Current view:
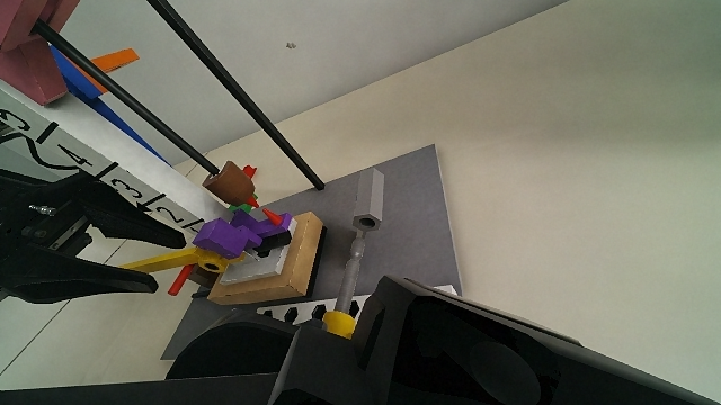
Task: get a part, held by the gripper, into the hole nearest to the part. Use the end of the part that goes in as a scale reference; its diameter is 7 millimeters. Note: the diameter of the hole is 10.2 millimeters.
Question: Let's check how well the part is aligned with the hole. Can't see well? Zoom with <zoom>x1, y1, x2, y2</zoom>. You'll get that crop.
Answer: <zoom>290, 180, 410, 300</zoom>
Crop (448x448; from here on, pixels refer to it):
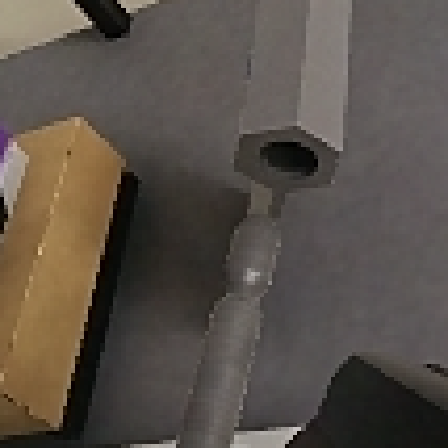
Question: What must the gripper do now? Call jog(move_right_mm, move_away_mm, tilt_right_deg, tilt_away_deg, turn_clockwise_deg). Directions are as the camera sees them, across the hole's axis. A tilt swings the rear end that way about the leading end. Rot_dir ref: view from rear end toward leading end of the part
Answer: jog(2.9, -2.7, 6, 4, 0)
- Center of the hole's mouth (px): (286, 161)
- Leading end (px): (261, 219)
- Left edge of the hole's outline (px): (254, 157)
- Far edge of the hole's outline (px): (284, 179)
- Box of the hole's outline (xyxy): [254, 141, 318, 180]
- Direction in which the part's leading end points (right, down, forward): [0.20, -0.68, 0.70]
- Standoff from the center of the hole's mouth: 9.7 mm
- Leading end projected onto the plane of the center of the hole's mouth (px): (267, 169)
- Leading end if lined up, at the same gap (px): (281, 211)
